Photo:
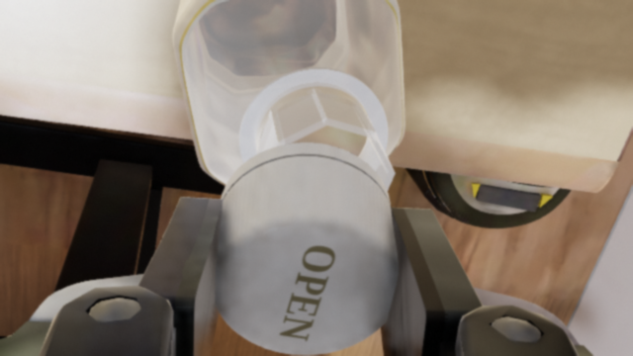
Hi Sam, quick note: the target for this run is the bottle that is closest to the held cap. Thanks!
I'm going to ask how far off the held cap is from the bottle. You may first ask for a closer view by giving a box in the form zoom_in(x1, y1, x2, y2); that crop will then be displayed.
zoom_in(120, 56, 420, 356)
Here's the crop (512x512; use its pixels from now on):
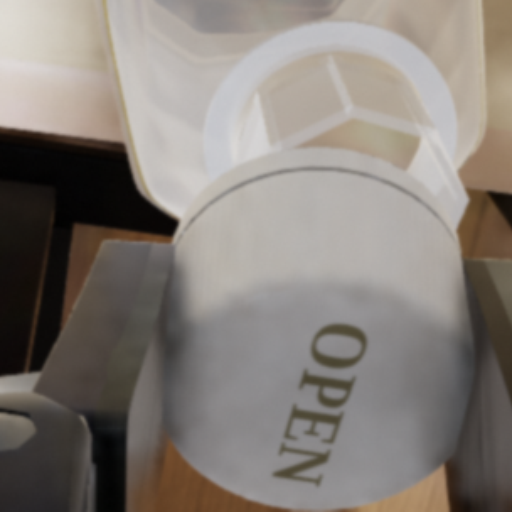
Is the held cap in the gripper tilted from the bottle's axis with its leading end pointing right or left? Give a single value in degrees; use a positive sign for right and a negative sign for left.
8
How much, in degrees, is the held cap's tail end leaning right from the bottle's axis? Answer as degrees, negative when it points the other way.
-8
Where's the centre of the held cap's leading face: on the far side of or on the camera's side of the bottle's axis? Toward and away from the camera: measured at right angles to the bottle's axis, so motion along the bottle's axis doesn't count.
far side
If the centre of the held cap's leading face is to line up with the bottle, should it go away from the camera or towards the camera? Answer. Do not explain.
towards
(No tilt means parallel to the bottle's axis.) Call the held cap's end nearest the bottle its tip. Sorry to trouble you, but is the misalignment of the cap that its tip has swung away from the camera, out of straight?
No
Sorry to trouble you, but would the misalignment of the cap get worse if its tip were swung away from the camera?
No
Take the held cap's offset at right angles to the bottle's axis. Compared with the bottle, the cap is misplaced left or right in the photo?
Left
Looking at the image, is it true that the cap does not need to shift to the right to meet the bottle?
No
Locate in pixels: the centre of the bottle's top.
(356, 212)
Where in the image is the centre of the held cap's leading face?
(315, 271)
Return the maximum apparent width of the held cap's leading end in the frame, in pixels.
291 px
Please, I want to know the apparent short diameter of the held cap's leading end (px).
233 px
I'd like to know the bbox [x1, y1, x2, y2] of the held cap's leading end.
[169, 145, 460, 379]
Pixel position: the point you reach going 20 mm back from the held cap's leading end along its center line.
(317, 401)
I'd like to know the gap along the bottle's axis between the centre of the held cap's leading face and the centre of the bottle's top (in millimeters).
7.7 mm
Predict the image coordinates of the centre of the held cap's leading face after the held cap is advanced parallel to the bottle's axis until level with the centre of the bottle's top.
(306, 236)
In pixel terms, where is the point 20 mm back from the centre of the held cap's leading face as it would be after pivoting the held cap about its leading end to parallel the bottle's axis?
(343, 381)
